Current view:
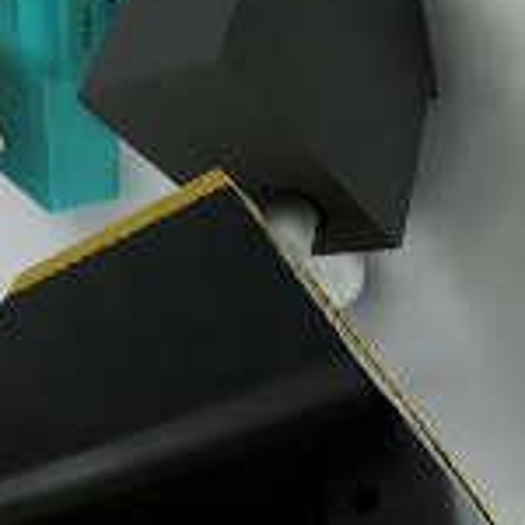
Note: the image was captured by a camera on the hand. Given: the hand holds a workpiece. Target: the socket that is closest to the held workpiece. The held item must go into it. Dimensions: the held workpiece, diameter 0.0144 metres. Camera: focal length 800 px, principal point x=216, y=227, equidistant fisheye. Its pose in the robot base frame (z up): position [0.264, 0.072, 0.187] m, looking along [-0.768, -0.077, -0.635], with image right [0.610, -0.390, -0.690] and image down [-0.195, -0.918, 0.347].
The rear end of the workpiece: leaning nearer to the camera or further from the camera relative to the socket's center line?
Nearer

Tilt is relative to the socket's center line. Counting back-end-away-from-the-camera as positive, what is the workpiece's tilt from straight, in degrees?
-10 degrees

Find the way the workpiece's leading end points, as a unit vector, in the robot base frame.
[-0.14, 0.55, -0.82]

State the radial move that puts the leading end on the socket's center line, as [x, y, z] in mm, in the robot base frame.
[-0.7, -2.1, -1.8]

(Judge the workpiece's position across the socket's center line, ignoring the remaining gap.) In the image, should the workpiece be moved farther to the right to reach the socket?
Yes

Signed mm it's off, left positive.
1.8 mm

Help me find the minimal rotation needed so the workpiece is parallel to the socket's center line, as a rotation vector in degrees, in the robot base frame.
[6, -6, -5]

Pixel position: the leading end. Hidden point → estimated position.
x=277, y=212

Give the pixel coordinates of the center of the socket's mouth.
x=288, y=211

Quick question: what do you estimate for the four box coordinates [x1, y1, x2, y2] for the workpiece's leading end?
[238, 184, 318, 238]

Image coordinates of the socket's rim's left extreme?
x=248, y=199

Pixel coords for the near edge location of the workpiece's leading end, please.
x=284, y=186

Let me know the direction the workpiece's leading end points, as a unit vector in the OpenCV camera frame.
[0.27, -0.76, 0.59]

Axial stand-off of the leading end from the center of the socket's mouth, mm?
2.0 mm

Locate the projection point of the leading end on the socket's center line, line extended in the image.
x=286, y=221

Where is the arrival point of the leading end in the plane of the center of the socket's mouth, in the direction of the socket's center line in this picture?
x=280, y=202
